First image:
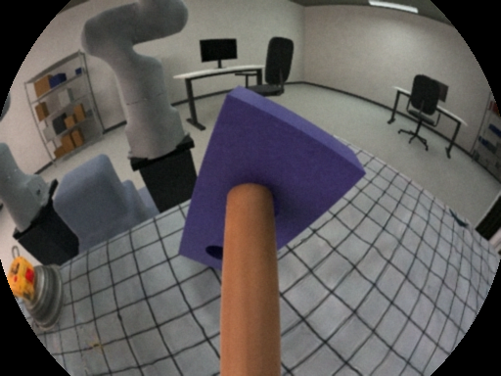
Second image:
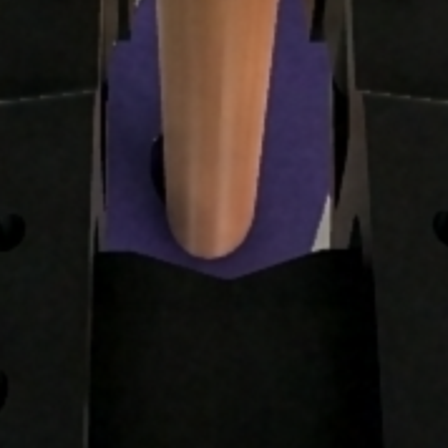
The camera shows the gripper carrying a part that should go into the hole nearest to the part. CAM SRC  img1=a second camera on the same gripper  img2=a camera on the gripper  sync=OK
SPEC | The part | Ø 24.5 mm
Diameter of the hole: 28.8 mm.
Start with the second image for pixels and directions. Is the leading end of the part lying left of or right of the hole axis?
Right

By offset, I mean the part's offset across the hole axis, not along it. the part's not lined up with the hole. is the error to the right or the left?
to the right

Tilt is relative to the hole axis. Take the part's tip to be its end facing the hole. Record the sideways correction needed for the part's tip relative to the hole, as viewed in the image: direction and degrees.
Left, 9°

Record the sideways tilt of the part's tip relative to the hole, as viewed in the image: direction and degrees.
Right, 9°

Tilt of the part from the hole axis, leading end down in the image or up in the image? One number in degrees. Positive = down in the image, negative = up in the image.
12

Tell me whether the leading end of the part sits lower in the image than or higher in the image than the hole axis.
Lower

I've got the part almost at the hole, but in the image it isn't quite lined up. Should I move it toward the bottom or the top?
top
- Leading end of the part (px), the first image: [249, 196]
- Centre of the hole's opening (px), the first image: [256, 206]
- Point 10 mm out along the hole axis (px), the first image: [254, 219]
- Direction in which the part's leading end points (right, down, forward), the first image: [0.00, -0.80, 0.60]
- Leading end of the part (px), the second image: [210, 206]
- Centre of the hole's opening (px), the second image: [198, 160]
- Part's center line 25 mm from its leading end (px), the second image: [211, 166]
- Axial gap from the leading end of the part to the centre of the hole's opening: 3 mm
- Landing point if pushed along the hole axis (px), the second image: [208, 208]
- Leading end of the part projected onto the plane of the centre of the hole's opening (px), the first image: [250, 192]
